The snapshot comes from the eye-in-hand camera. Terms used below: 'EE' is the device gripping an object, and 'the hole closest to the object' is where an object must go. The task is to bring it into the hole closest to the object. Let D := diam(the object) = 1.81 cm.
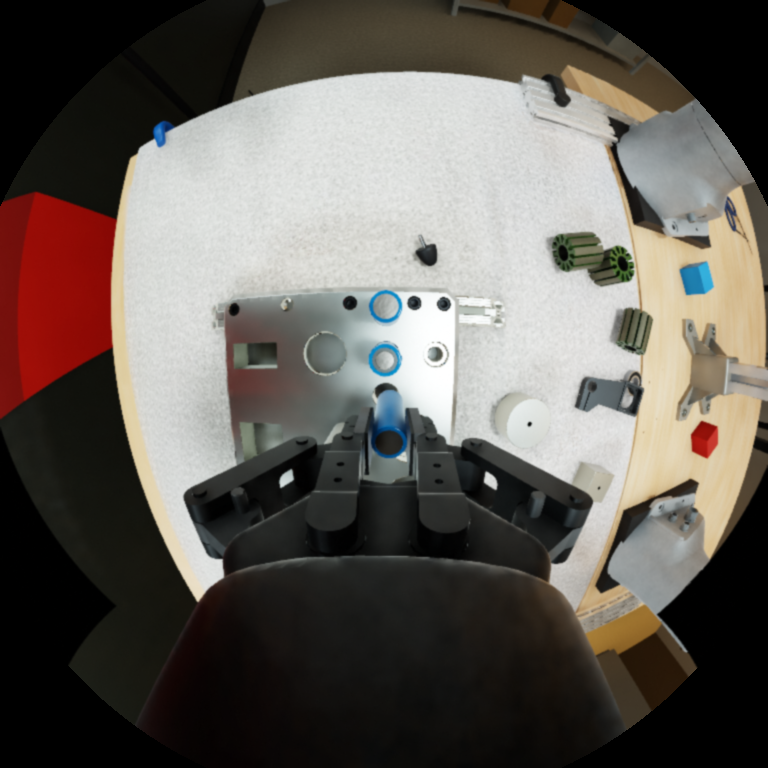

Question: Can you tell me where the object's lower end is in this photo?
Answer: [390, 401]
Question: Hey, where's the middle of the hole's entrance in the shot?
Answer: [385, 396]
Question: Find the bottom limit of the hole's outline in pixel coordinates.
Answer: [385, 408]
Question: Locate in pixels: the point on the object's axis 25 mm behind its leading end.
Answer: [389, 414]
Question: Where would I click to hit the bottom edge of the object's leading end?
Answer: [390, 414]
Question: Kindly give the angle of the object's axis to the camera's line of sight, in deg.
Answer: 18.7
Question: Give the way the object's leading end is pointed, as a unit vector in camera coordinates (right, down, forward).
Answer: [0.03, -0.26, 0.96]
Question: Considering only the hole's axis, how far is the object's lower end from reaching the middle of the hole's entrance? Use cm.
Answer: Can't tell exactly from nearly end-on: about 0.2 to 2.4 cm. A look from the side would help.
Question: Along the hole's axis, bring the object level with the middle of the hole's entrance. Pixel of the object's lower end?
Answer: [390, 399]
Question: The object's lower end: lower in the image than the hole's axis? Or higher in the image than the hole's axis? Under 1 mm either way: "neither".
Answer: Lower
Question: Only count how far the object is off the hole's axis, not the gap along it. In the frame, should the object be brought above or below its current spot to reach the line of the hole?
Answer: Above
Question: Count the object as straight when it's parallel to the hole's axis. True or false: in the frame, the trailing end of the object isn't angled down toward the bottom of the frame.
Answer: False
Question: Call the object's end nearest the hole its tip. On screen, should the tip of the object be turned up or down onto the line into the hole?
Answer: down
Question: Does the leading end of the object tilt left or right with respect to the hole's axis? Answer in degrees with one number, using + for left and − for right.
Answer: -0.8
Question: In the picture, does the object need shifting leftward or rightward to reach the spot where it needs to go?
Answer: It needs shifting leftward.
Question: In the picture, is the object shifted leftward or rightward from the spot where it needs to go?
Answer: It's shifted rightward.
